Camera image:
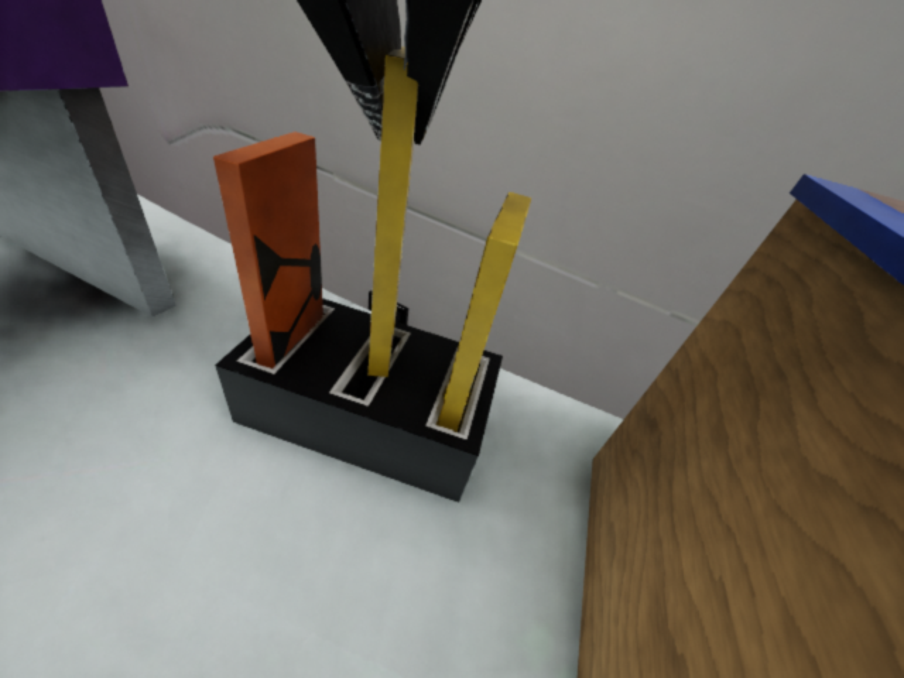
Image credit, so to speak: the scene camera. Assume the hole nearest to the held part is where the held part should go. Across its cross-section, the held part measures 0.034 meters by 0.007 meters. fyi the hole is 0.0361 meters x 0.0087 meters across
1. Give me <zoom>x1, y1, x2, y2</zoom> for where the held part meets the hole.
<zoom>130, 40, 630, 540</zoom>
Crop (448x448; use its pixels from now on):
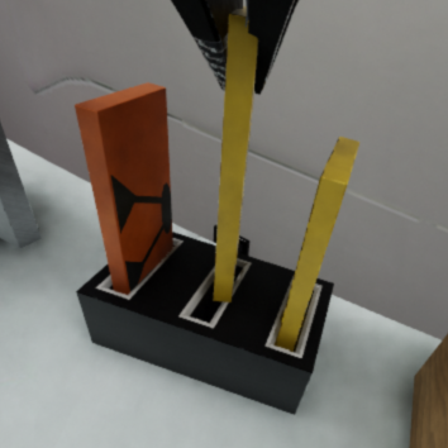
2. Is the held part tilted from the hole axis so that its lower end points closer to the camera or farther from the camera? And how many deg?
Closer, 1°
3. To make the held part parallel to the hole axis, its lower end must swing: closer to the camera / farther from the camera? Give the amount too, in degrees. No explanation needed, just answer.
Farther, 1°
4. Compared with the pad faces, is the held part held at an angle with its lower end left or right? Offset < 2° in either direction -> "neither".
neither
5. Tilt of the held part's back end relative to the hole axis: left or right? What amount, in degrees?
0°
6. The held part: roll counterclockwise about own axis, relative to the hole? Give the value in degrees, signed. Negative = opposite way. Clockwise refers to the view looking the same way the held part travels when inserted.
+17
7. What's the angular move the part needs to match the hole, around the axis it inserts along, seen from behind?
17 degrees clockwise
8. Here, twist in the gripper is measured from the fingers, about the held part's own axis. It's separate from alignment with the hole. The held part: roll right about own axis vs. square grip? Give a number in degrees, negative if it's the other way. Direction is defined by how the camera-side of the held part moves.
+13
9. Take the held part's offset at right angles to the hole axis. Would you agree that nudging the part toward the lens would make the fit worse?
No
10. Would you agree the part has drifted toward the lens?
No
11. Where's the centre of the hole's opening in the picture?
(219, 286)
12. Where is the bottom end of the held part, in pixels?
(226, 273)
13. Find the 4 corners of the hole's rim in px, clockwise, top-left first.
(225, 257), (246, 263), (211, 323), (185, 314)
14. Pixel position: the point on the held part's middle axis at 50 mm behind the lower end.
(235, 164)
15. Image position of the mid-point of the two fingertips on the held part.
(245, 84)
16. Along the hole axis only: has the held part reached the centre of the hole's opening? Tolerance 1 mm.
Yes
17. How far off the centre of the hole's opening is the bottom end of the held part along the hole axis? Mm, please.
0.6 mm
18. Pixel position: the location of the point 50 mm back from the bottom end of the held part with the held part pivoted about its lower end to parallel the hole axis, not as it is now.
(236, 165)
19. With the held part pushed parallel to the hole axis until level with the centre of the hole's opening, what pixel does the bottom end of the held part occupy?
(226, 274)
